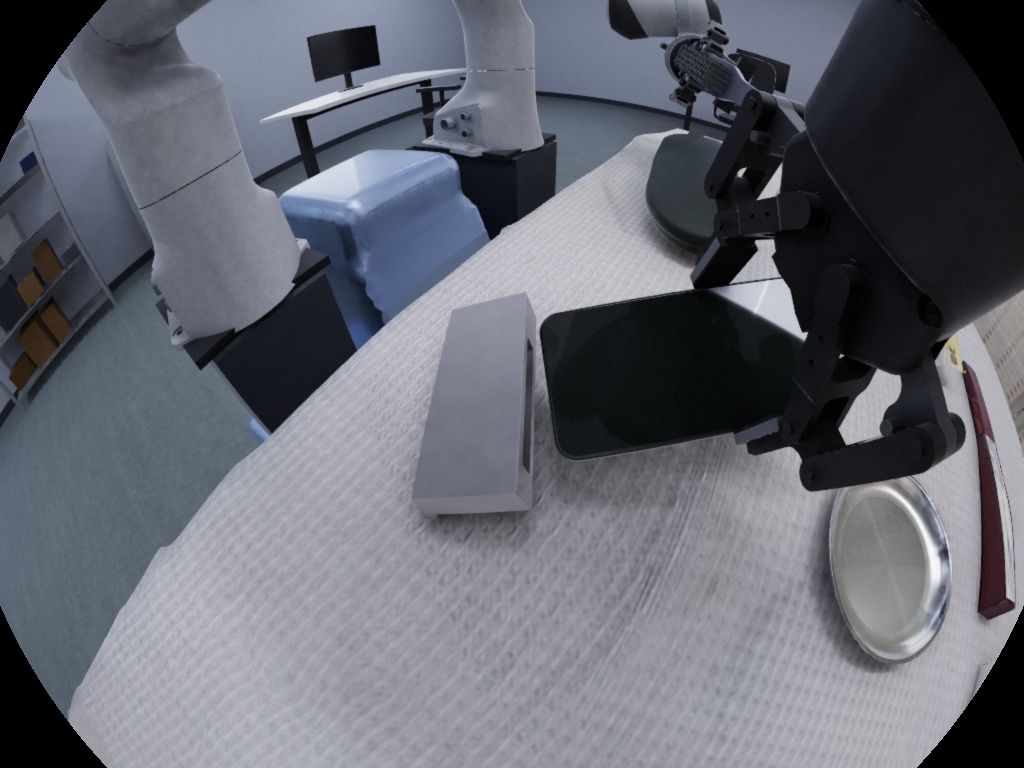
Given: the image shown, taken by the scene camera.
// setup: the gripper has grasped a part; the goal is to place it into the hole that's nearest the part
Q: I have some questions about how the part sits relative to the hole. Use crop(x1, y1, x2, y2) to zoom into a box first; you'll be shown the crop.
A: crop(400, 140, 880, 620)
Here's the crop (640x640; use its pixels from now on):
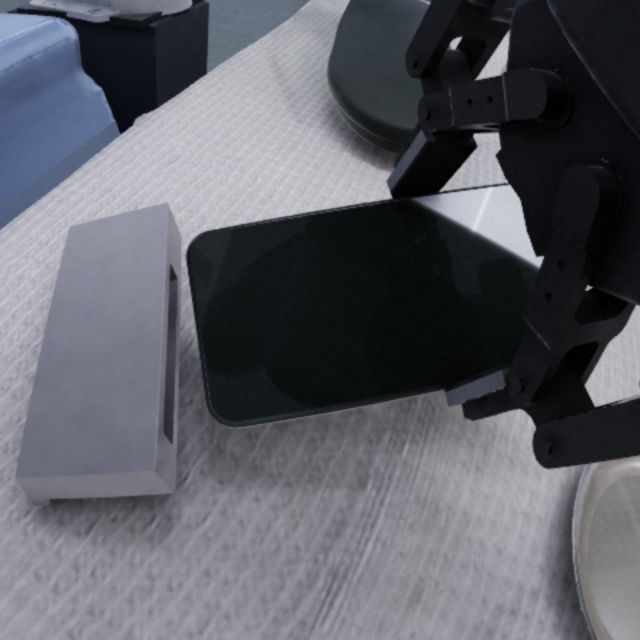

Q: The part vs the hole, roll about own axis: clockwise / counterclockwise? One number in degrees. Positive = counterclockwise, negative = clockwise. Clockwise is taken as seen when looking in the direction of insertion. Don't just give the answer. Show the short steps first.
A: Across its leading end, its midline runs from [185, 250] to [208, 417]
Matched to the hole, that would run from [190, 267] to [203, 406]
So it's rolled about 22° counterclockwise
=> +22

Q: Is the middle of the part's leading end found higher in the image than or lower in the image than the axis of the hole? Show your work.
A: Leading end at [196, 329], hole at [171, 344]
Gap along the axis ≈ 11.1 mm
Pushed straight in, it lands at [167, 334]
Its miss has a component of 10.8 px up in the image
Scale that way ≈ 2.67 px/mm
Offset = 10.8 / 2.67 = 4.0 mm
=> higher

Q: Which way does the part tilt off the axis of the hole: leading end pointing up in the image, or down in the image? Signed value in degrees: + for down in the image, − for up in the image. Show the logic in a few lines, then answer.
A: Leading end at [196, 329]
50 mm back along its center line: [330, 306]
If it were straight, that would be at [332, 306]
The difference has a component of 0.8 px up in the image
At about 2.8 px/mm, that's 0.8 / 2.8 = 0.3 mm
Its rear end leans asin(0.3 / 50) = 0° that way
=> 0

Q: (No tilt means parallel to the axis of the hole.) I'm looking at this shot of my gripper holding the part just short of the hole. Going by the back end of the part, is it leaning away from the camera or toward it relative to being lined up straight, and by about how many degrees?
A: Away from the camera, 6°

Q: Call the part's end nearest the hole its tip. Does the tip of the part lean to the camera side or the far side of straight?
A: It leans to the camera side, by 6°.

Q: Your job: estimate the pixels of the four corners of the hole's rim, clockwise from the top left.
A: [170, 261], [177, 278], [172, 446], [163, 432]

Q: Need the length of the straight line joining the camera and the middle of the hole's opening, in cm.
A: 19.4 cm

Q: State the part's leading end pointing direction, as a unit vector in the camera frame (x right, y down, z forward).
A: [-0.97, 0.17, 0.18]

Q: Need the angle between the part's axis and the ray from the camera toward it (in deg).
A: 84 degrees

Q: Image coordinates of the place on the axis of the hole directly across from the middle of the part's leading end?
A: [200, 340]
